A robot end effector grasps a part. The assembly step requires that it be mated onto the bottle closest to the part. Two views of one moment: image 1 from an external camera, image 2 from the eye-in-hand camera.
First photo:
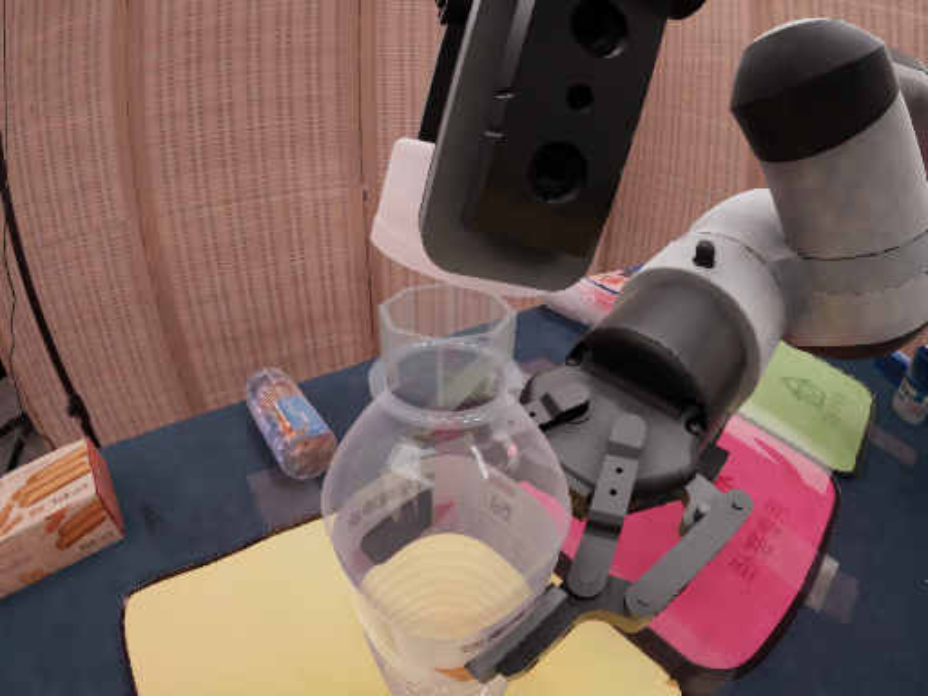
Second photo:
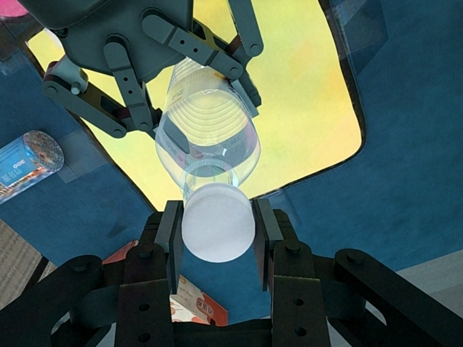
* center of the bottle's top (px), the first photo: (446,308)
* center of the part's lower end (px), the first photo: (462,256)
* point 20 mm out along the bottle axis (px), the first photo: (449,204)
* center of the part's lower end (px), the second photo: (218,214)
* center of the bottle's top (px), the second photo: (209,202)
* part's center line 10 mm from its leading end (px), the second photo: (218,223)
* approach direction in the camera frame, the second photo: [-0.05, -0.55, 0.84]
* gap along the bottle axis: 12 mm
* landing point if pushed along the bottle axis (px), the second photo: (217,199)
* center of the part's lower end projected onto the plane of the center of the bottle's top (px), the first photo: (460,317)
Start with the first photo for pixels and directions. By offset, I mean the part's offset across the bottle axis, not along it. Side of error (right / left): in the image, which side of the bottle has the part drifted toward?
Right
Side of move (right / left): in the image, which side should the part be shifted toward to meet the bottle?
Left
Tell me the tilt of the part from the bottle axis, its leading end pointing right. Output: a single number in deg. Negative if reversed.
-14.1
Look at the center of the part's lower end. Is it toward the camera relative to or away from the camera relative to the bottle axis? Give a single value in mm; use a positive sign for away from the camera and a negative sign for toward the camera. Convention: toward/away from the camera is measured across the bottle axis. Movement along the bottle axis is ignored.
-4
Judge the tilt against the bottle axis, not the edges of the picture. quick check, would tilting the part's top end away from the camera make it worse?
yes
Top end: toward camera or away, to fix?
toward
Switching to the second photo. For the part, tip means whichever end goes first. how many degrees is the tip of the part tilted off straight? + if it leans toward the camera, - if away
-14.4°
